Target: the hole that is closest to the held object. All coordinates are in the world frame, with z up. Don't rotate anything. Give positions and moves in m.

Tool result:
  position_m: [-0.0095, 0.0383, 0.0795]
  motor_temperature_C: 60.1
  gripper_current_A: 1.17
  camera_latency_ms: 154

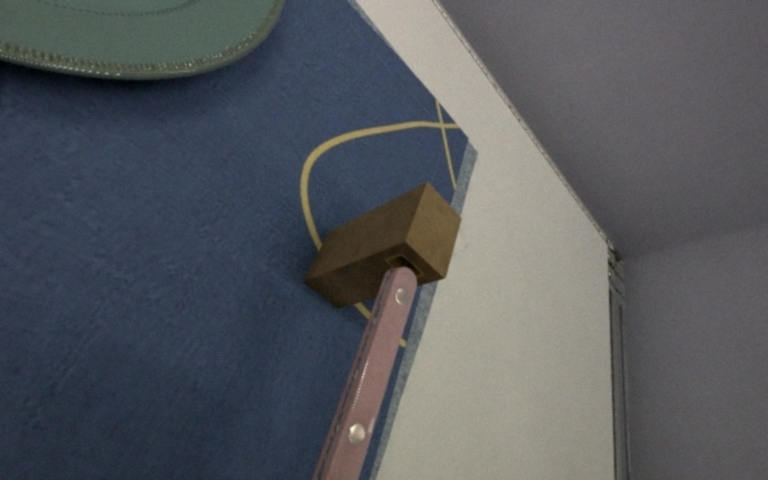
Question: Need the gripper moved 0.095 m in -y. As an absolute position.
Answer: [-0.0095, -0.0567, 0.0795]

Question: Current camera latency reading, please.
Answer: 154 ms
